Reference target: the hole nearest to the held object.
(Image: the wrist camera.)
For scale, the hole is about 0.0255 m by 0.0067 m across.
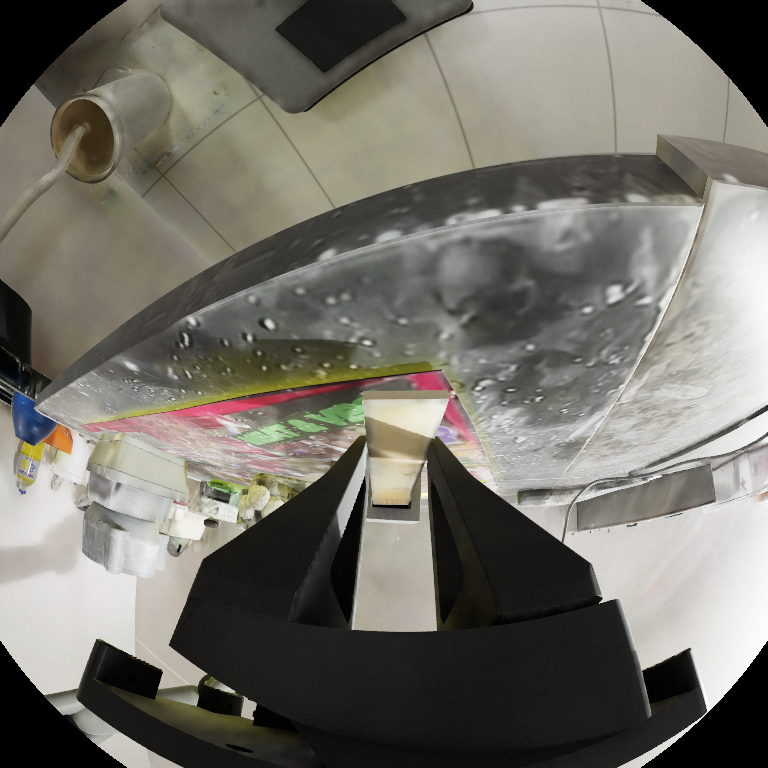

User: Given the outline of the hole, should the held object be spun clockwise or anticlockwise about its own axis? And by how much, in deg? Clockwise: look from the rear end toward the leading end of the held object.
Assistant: Clockwise, 3°
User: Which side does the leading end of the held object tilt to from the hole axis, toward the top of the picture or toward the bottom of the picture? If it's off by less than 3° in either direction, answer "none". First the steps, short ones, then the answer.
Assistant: Leading end at (390, 502)
50 mm back along its center line: (393, 481)
If it were straight, that would be at (393, 492)
The difference has a component of 11.1 px toward the top of the picture
At about 2.03 px/mm, that's 11.1 / 2.03 = 5.5 mm
Its rear end leans asin(5.5 / 50) = 6° that way, so its leading end points toward the bottom of the picture
Final answer: Down
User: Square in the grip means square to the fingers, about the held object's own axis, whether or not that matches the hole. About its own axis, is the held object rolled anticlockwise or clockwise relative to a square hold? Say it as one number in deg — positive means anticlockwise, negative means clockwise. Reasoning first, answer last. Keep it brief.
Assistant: Across its leading end, its midline runs from (373, 502) to (408, 502)
Square in the fingers, that would run from (373, 502) to (408, 502)
So it's rolled about 0°
Final answer: 0
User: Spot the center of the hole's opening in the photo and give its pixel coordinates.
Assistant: (391, 503)
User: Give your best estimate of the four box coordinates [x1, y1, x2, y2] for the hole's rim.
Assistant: [370, 496, 411, 509]
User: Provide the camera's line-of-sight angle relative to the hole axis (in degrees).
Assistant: 6°
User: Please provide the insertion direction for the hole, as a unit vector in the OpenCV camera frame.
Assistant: [0.00, 0.46, 0.89]
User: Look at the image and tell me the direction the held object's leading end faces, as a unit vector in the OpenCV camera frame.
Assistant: [0.00, 0.55, 0.84]
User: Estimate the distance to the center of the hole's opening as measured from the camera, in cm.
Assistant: 20.7 cm
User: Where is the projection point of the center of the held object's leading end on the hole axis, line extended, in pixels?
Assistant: (391, 502)
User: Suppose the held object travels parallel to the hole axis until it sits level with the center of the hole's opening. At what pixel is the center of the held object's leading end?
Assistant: (390, 503)
